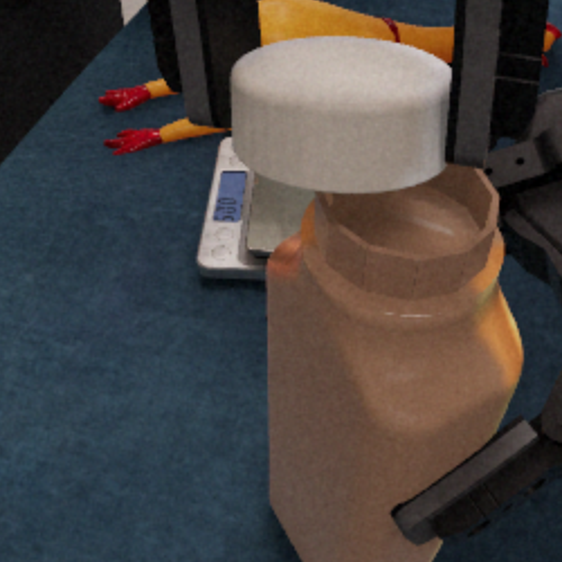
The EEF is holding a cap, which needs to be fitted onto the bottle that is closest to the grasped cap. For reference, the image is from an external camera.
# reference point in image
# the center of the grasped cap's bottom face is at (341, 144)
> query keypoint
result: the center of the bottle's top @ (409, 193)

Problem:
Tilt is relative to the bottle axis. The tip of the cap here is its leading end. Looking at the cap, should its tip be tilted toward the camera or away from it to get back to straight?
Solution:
away
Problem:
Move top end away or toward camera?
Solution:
toward
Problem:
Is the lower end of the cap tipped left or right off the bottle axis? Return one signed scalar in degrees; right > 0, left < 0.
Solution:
1
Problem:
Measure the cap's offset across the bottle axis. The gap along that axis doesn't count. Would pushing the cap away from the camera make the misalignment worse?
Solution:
Yes
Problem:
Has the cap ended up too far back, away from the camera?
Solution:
Yes
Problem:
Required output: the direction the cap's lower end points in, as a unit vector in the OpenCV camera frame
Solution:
[0.03, 0.89, 0.46]
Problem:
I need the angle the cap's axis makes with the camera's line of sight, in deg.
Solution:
67
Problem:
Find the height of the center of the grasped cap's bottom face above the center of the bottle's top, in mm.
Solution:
8.2
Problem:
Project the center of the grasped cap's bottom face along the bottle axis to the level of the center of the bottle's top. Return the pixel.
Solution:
(339, 178)
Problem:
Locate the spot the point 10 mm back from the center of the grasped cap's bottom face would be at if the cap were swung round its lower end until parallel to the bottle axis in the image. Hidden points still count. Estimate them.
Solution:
(343, 98)
